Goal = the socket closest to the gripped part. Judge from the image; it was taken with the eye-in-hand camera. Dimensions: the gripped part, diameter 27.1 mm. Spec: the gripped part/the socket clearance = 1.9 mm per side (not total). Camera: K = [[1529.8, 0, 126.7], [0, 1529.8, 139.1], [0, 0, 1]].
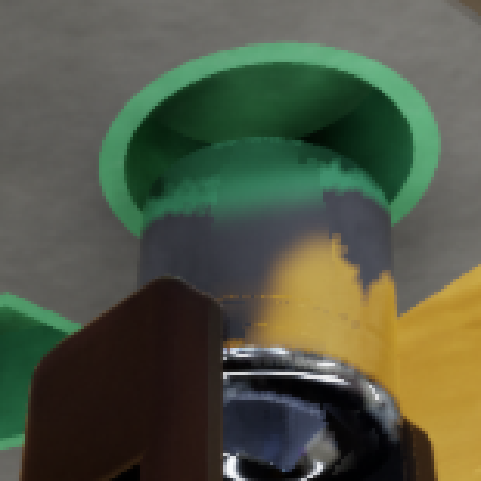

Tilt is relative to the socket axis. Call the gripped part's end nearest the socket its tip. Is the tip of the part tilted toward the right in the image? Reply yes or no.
yes
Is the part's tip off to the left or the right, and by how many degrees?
The right, 5.9°
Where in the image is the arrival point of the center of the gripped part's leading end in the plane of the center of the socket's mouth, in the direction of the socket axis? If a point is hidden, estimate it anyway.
(264,209)
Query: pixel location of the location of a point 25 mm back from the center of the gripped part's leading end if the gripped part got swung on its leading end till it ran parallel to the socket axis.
(288,414)
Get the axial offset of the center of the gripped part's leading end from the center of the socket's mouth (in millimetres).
1.4 mm
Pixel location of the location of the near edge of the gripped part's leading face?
(255,134)
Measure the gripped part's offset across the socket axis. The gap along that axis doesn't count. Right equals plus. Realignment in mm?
1.0 mm
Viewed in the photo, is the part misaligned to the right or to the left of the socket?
Left
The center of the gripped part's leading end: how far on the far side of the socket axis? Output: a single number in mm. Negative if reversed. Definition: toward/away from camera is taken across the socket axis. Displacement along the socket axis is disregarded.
7.2
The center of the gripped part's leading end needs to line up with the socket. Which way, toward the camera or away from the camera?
toward
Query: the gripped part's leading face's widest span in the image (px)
248 px
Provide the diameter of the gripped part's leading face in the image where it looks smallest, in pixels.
159 px
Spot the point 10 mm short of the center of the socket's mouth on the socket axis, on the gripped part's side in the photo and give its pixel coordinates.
(277,238)
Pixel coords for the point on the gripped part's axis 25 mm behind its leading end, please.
(261,413)
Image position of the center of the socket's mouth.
(268,165)
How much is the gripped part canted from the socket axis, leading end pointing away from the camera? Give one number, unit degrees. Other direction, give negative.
1.1
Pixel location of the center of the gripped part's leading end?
(265,219)
